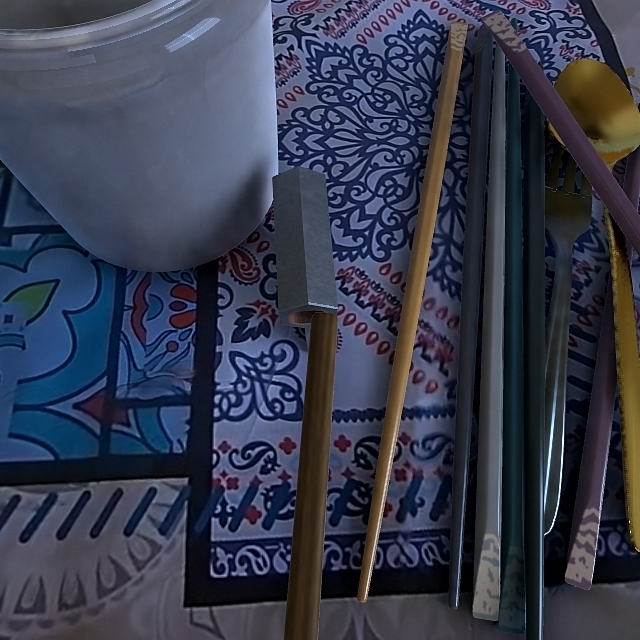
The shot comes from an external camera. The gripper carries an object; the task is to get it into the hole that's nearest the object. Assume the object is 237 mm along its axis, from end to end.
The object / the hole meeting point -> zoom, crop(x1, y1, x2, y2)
crop(230, 260, 390, 420)
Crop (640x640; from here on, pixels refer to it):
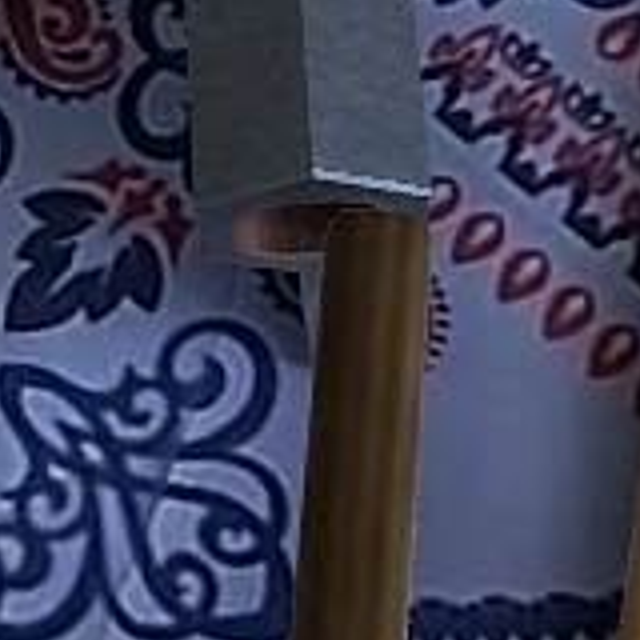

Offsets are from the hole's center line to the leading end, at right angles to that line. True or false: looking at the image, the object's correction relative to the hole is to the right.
False

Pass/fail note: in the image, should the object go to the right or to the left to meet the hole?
To the left

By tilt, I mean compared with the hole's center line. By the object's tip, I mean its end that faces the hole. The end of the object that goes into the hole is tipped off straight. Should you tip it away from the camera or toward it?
toward

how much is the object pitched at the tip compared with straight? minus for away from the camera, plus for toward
-5°

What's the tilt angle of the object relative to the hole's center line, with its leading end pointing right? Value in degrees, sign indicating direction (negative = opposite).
8

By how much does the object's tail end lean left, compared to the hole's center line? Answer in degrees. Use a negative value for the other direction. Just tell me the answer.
8

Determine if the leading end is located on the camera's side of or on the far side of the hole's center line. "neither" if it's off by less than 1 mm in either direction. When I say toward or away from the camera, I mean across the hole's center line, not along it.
camera's side

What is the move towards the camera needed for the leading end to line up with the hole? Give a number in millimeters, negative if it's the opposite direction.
-8.0

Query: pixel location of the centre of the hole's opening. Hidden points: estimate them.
x=313, y=228

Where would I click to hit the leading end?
x=379, y=227

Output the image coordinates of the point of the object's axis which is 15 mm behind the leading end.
x=363, y=439

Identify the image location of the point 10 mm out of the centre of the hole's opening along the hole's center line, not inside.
x=323, y=362

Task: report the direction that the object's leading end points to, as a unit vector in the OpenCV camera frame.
[0.07, -0.90, 0.43]

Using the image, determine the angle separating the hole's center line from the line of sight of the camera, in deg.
68°

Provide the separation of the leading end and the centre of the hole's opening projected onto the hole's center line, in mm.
3.4 mm

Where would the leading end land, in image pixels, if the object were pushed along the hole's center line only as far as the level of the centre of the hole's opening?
x=375, y=180
